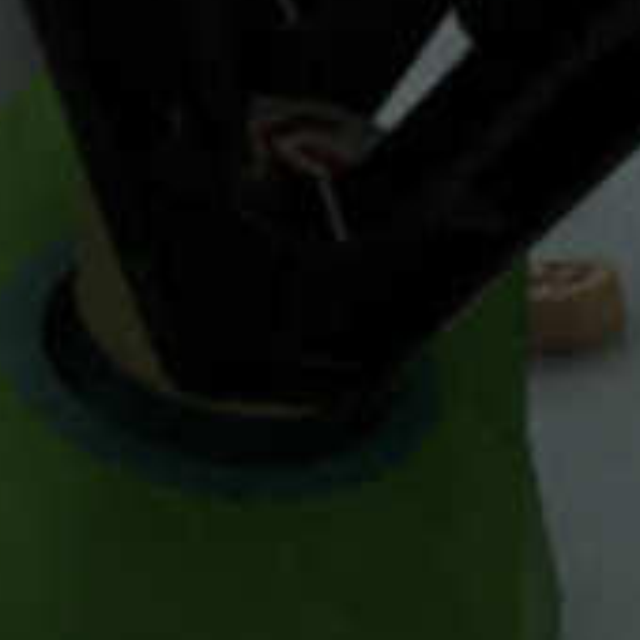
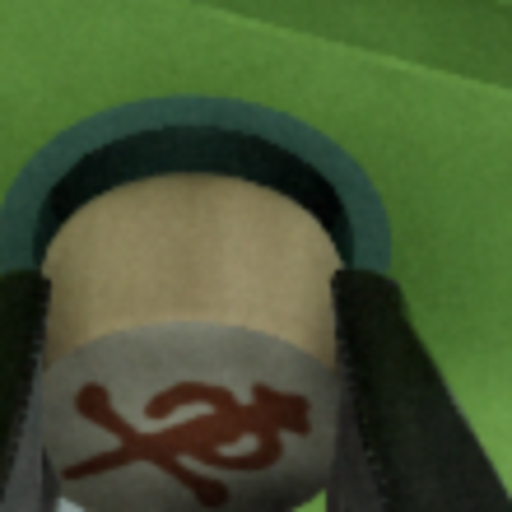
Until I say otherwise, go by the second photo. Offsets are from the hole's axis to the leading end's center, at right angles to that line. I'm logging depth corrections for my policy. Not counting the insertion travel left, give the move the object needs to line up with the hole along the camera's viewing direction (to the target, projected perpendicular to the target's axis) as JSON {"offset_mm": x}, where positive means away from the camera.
{"offset_mm": 1.0}
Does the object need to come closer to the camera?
No.
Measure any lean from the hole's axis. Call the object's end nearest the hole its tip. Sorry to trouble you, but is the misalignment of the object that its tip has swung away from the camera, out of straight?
No
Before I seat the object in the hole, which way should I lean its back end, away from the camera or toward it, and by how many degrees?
Toward the camera, by 4 degrees.
